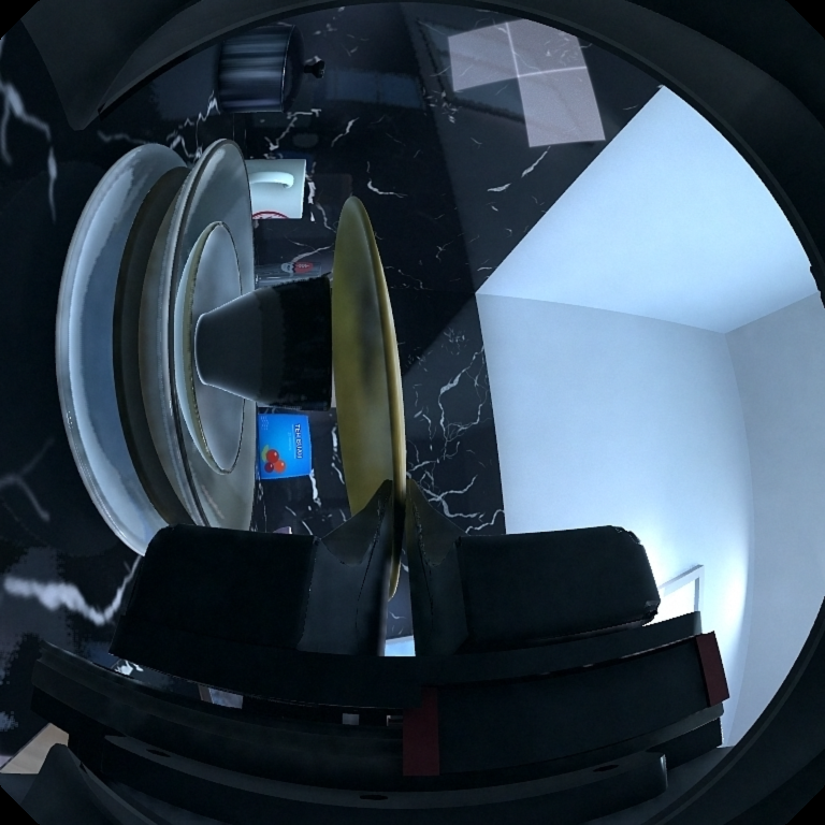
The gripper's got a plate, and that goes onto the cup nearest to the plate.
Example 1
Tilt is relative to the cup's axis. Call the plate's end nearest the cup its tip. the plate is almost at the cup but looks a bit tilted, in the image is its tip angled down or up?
its tip is angled down.
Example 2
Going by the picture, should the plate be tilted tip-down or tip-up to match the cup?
tip-up
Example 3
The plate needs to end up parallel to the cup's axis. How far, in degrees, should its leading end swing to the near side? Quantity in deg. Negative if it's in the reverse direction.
0
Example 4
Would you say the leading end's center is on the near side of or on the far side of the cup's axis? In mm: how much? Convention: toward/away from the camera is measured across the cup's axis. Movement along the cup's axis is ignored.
Unclear from this view: probably between 15 mm to the near side and 12 mm to the far side. A closer look or another angle would help.
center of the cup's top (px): (327, 343)
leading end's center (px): (348, 400)
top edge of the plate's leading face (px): (339, 214)
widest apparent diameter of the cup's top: 135 px
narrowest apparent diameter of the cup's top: 8 px
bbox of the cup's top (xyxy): [323, 276, 332, 411]
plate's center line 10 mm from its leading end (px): (365, 399)
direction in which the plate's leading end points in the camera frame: [-0.96, 0.09, -0.26]
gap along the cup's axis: 12 mm
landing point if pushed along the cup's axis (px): (328, 401)
